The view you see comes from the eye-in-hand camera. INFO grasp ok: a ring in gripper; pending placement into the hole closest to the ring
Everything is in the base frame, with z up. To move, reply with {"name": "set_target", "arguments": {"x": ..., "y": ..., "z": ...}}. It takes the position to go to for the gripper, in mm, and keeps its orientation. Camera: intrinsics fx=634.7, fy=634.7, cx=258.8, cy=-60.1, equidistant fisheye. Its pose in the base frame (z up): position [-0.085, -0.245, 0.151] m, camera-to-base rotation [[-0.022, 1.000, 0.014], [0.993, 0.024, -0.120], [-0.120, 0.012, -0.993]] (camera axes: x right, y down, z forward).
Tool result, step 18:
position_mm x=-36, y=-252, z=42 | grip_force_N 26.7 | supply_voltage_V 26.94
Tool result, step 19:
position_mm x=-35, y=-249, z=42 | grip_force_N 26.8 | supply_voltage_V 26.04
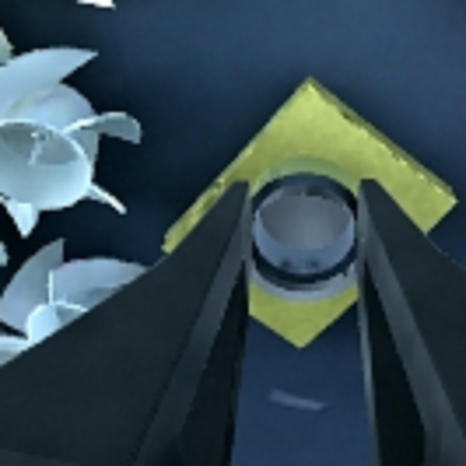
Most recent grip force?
26.8 N
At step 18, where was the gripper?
x=-36, y=-252, z=42
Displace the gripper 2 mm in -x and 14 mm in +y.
{"name": "set_target", "arguments": {"x": -37, "y": -235, "z": 42}}
